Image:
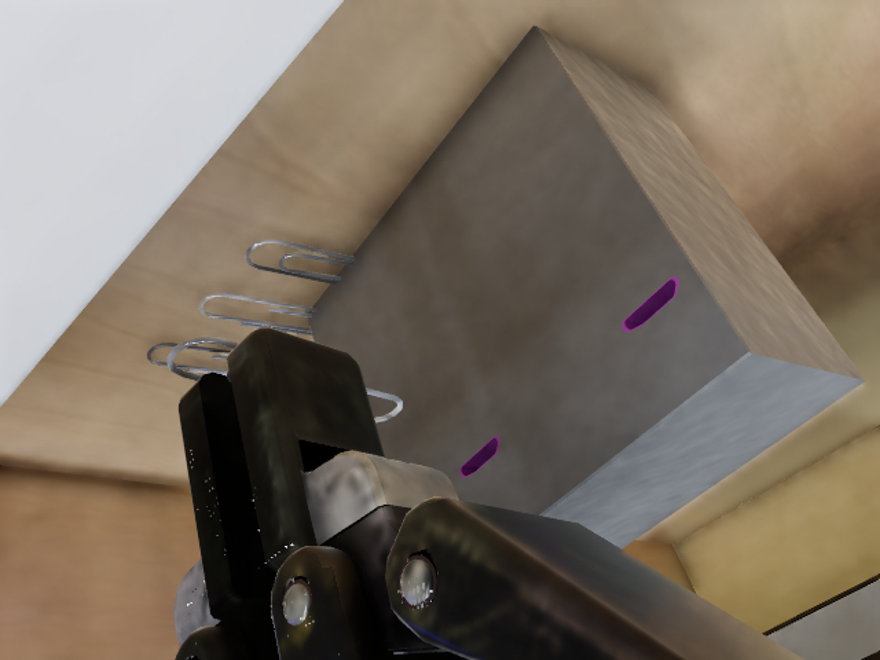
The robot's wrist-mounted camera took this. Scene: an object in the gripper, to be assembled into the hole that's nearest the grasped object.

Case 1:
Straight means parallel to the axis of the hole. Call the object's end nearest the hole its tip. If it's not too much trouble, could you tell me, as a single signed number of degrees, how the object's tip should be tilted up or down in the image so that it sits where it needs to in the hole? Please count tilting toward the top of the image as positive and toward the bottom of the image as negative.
+6.5°
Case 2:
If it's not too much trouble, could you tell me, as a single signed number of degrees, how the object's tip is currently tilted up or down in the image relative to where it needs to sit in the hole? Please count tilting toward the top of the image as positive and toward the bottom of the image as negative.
-6.5°
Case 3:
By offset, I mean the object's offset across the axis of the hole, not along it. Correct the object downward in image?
Yes
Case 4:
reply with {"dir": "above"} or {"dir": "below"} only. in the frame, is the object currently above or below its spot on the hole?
{"dir": "above"}
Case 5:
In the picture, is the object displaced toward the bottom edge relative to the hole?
No
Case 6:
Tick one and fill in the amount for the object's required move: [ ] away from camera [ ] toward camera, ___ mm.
Toward camera, 3.8 mm
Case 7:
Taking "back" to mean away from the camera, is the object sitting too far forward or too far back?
too far back
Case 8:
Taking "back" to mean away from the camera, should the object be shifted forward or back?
forward
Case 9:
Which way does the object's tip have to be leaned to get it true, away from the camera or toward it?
Toward
